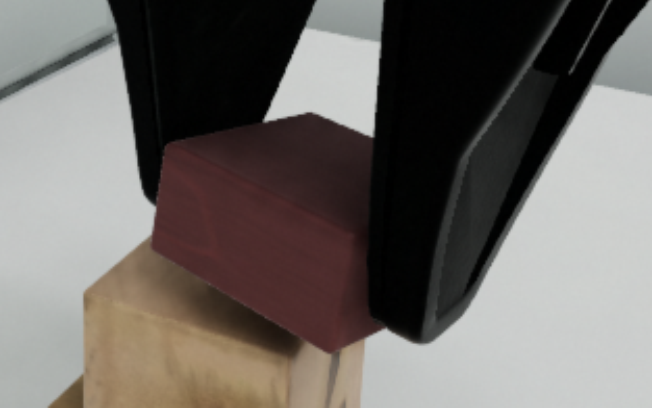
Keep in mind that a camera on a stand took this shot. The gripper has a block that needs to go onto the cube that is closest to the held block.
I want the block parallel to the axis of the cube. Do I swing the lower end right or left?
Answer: right

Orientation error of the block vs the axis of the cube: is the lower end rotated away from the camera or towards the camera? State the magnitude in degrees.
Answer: 4.5° towards

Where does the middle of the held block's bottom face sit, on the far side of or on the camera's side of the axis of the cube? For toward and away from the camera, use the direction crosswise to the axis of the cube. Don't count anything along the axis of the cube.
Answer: camera's side

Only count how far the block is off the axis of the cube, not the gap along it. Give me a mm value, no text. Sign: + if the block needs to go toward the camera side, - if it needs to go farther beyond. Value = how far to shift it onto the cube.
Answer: -7.5

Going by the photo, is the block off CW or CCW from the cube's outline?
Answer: It's off 16.3° CW.

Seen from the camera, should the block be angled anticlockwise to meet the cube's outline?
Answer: Yes

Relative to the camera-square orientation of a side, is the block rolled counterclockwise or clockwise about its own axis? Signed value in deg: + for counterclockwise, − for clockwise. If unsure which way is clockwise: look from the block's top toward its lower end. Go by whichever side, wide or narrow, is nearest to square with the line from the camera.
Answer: -34.2

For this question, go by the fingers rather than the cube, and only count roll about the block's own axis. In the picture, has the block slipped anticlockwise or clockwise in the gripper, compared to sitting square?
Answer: clockwise
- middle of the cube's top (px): (232, 267)
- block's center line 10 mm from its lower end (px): (322, 198)
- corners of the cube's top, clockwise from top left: (78, 289), (188, 198), (375, 247), (289, 356)
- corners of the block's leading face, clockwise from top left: (146, 250), (293, 205), (469, 292), (329, 359)
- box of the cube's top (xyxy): [78, 198, 375, 356]
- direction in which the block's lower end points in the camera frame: [-0.15, 0.96, 0.22]
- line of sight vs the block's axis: 64.9°
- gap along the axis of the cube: 4.4 mm
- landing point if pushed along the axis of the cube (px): (307, 302)
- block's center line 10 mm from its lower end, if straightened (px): (312, 199)
